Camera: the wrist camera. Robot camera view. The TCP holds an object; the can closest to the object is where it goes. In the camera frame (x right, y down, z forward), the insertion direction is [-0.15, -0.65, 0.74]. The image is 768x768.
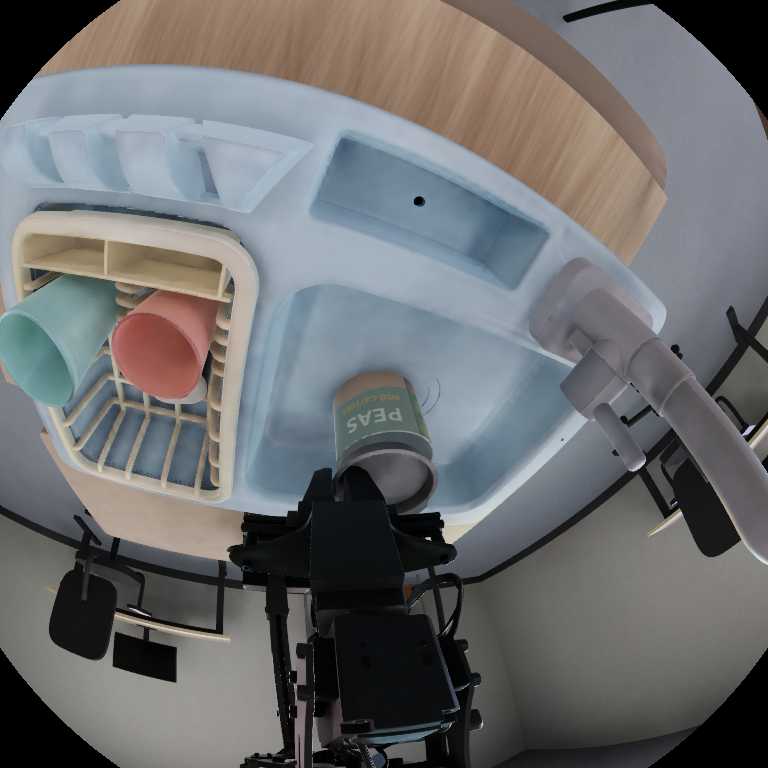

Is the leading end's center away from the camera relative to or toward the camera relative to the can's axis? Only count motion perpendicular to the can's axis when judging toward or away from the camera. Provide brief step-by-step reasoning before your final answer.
Leading end at (383, 476), can at (386, 462)
Gap along the axis ≈ 6.7 mm
Pushed straight in, it lands at (381, 467)
Its miss has a component of 4.6 px away from the camera
Scale that way ≈ 0.85 px/mm
Offset = 4.6 / 0.85 = 5.4 mm
=> away

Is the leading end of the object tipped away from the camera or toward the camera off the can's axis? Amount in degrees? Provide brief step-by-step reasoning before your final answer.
Leading end at (383, 476)
10 mm back along its center line: (385, 488)
If it were straight, that would be at (385, 489)
The difference has a component of 1.5 px toward the camera
At about 0.78 px/mm, that's 1.5 / 0.78 = 1.9 mm
Its tail end leans asin(1.9 / 10) = 11° that way, so its leading end points away from the camera
=> away, 11°
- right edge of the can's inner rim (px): (432, 453)
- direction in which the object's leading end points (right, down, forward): [-0.13, -0.51, 0.85]
